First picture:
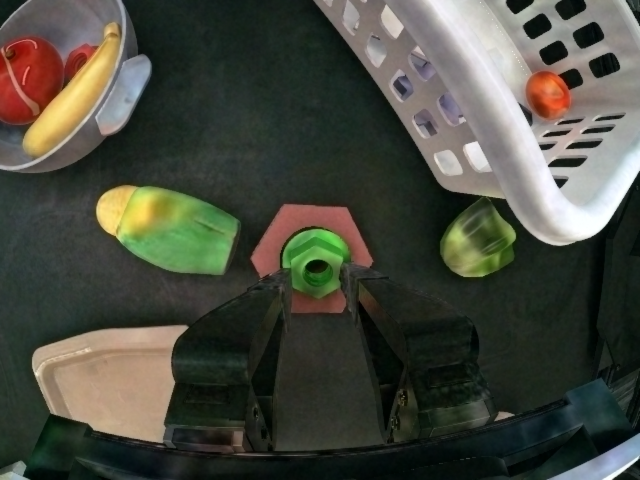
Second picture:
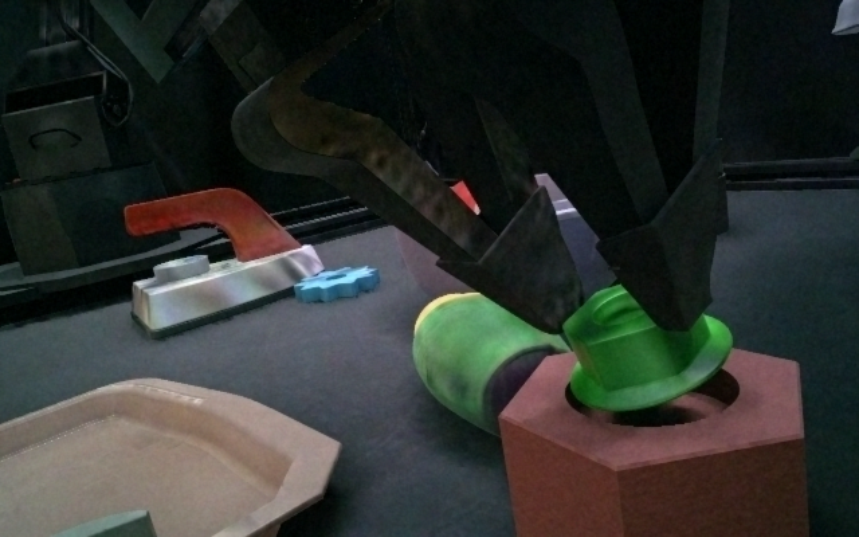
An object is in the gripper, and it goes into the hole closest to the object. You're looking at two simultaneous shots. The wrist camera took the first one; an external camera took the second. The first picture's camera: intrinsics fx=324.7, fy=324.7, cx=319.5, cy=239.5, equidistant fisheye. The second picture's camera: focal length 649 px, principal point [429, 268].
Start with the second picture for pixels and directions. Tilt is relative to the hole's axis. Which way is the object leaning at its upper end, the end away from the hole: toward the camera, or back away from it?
Toward the camera
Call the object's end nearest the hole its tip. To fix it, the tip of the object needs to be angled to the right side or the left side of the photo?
It needs to be angled to the left side.
